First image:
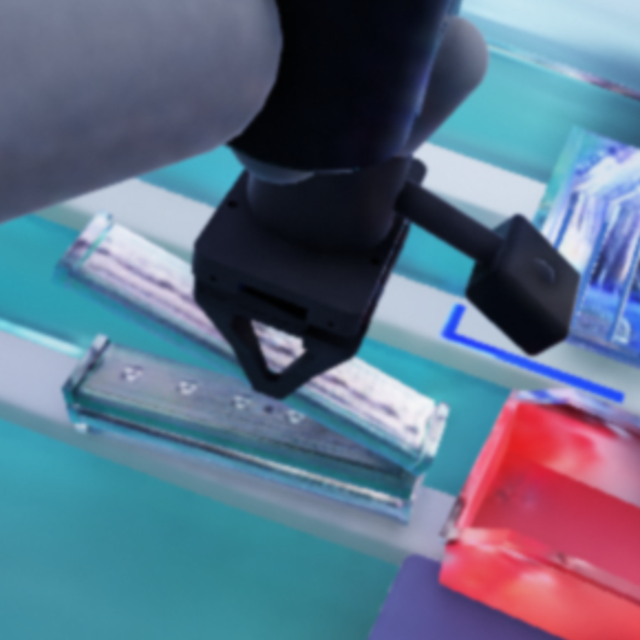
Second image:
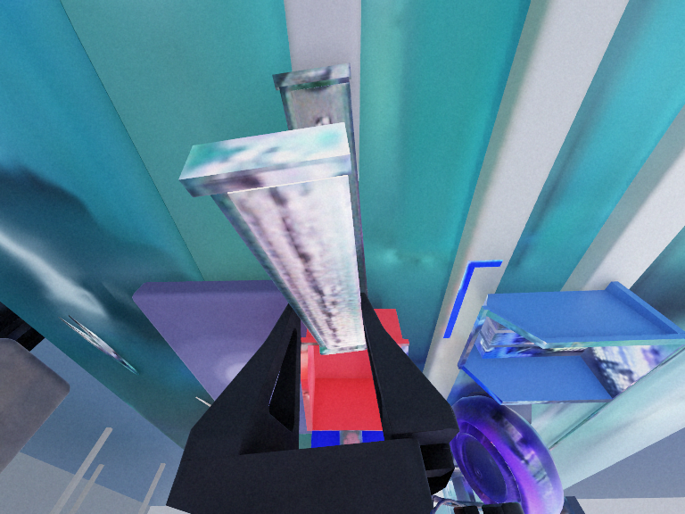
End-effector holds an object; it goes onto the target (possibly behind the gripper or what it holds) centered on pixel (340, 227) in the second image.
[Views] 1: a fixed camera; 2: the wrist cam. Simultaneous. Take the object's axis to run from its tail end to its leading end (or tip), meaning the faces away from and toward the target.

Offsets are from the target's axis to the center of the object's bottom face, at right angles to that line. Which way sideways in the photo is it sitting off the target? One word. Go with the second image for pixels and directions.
left
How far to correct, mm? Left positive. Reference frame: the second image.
-7.7 mm
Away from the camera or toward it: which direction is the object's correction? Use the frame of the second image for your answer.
Toward the camera.
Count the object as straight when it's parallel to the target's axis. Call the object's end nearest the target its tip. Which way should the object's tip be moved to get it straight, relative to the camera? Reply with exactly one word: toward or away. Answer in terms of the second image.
away
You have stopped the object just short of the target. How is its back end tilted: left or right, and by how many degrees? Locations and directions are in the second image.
Right, 6°
